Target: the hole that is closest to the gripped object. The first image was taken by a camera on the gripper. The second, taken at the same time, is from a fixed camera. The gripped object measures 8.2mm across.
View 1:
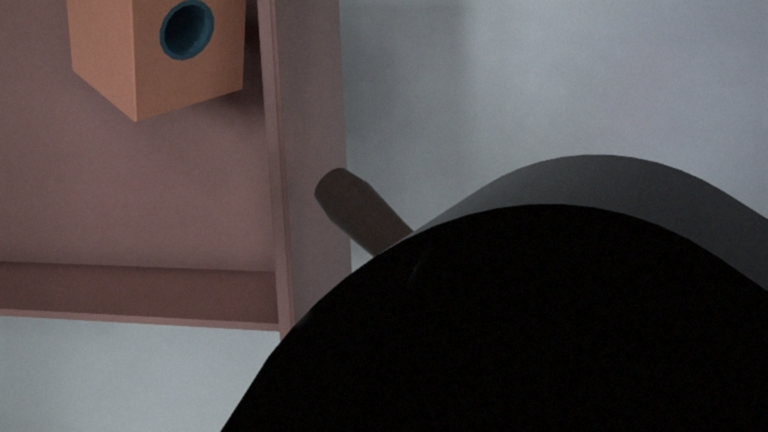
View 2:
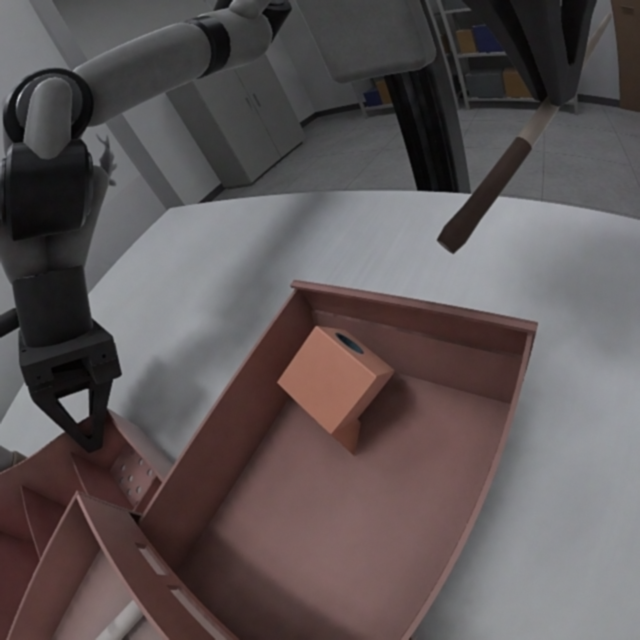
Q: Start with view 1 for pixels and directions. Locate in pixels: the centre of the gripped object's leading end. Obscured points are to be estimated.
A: x=331, y=185

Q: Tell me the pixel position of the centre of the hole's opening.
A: x=187, y=30

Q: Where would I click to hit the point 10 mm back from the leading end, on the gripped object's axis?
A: x=372, y=223

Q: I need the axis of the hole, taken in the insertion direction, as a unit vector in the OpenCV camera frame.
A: [-0.69, -0.50, 0.53]

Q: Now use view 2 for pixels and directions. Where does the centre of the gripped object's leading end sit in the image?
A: x=445, y=246

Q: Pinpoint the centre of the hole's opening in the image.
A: x=349, y=343

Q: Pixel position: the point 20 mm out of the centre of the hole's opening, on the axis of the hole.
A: x=385, y=292

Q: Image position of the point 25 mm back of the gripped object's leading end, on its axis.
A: x=491, y=187

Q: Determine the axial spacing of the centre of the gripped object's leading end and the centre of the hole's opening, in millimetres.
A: 42 mm

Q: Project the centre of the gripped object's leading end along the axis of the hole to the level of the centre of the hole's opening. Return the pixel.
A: x=366, y=358

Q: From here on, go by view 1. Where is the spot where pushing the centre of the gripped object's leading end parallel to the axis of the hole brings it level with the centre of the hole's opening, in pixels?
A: x=179, y=72

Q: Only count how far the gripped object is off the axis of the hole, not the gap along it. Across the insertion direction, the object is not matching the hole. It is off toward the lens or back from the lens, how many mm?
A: Back from the lens, 4 mm.

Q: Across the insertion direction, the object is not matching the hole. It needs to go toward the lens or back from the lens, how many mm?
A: Toward the lens, 4 mm.

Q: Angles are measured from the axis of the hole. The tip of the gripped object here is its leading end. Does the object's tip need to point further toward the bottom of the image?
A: Yes

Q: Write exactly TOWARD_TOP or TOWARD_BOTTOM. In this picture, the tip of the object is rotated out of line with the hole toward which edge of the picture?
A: TOWARD_TOP
